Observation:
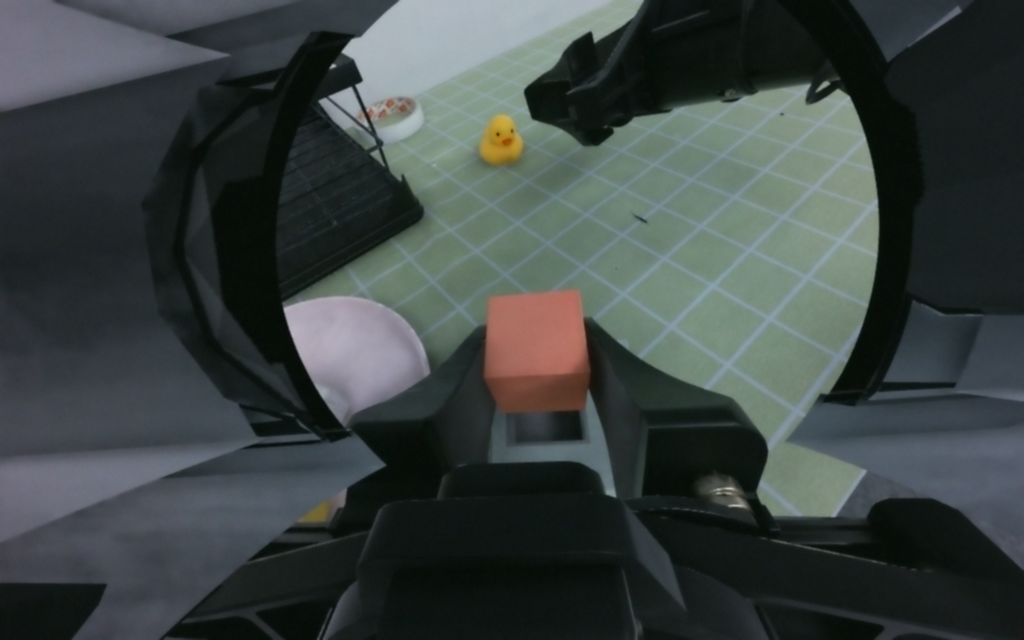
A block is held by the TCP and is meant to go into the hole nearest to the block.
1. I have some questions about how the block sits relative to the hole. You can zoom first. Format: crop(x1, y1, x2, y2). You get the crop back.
crop(450, 300, 640, 490)
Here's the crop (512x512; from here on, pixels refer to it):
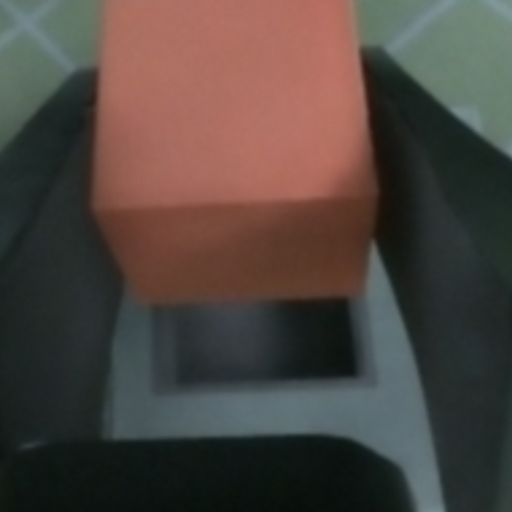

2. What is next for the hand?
Tilt the block's tail end 2° nearer to the camera, pivoting on its leading end. Shift the block 5 mm nearer to the camera. Then guide it straight in.

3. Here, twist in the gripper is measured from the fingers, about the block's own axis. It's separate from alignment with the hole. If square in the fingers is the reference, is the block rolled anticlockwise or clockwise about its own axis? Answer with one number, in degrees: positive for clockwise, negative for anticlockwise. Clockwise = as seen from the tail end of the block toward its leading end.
0

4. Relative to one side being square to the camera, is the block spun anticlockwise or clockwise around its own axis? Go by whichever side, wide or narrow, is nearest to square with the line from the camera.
clockwise
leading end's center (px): (244, 197)
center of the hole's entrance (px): (256, 282)
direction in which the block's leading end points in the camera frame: [0.14, 0.57, 0.81]
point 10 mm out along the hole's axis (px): (253, 263)
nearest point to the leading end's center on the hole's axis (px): (247, 226)
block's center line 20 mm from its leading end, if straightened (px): (235, 141)
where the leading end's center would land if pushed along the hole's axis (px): (253, 256)
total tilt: 2°
